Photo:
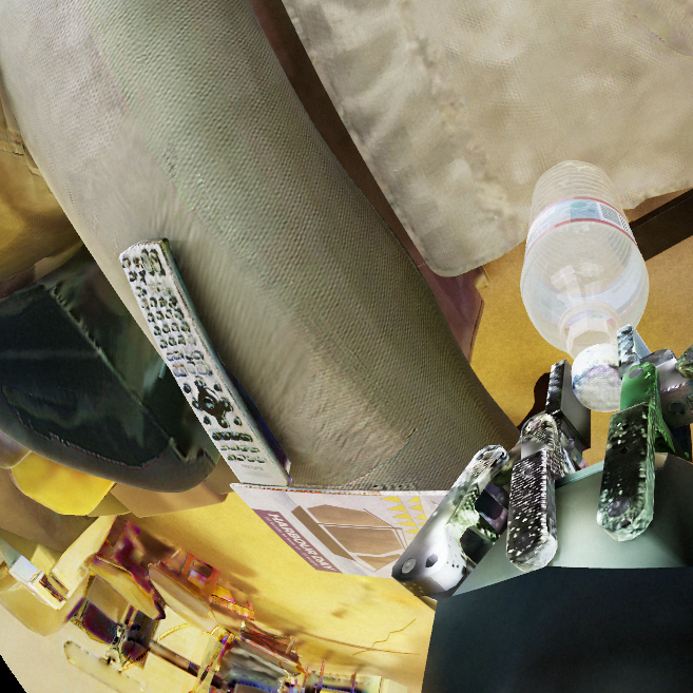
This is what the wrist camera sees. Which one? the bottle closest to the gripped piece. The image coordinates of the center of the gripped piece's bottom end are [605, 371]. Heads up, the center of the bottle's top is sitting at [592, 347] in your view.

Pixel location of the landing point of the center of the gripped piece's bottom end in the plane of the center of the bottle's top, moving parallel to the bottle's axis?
[602, 353]

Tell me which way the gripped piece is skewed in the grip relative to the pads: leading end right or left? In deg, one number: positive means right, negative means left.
0

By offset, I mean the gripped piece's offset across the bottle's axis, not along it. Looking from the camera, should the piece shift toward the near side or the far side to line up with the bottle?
Near side

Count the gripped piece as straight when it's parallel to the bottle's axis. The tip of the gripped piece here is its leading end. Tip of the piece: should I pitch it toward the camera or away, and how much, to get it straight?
Toward, 6°

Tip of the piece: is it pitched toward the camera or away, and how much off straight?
Away, 6°

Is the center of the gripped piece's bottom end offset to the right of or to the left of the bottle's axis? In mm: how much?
right, 3.6 mm

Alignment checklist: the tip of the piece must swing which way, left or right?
left

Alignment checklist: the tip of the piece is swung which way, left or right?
right

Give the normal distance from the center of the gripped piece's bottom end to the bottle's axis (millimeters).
5.2 mm
